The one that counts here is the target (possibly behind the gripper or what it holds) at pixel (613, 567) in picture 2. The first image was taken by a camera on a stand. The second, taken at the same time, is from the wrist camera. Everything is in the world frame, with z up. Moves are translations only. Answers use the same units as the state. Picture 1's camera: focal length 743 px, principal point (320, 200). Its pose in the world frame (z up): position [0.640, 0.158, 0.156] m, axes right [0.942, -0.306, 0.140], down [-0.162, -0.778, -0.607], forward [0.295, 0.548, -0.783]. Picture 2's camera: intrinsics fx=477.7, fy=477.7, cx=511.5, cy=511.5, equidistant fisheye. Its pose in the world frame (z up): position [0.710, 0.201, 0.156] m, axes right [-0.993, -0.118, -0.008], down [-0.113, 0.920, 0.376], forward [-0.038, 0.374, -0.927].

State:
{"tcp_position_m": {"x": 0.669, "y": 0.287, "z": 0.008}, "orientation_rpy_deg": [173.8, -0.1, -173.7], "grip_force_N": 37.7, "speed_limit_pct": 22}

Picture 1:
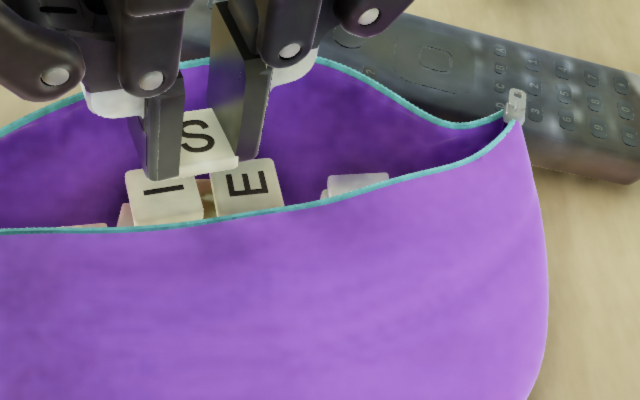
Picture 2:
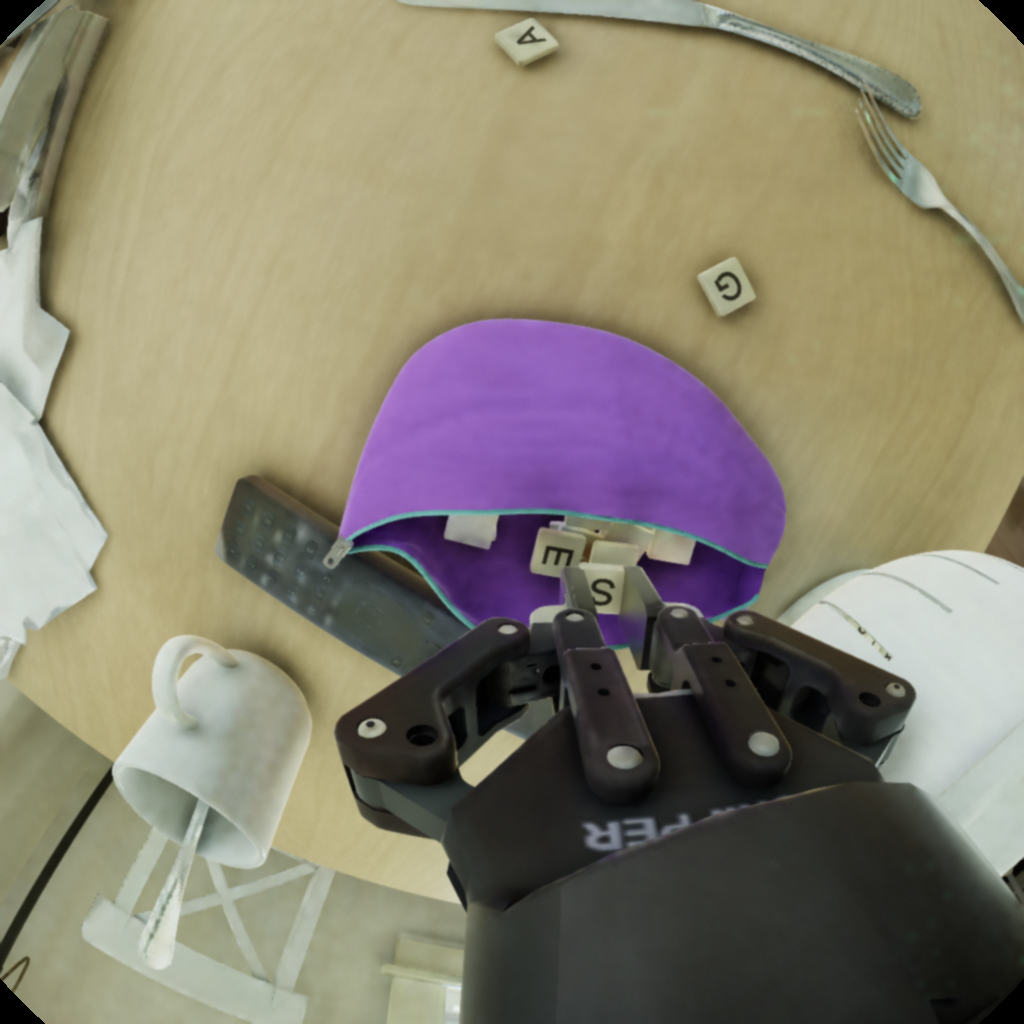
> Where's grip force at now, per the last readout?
37.7 N
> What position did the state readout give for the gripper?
{"x": 0.669, "y": 0.287, "z": 0.008}
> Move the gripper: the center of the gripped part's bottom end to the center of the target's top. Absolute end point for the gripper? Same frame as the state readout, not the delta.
{"x": 0.661, "y": 0.288, "z": -0.009}
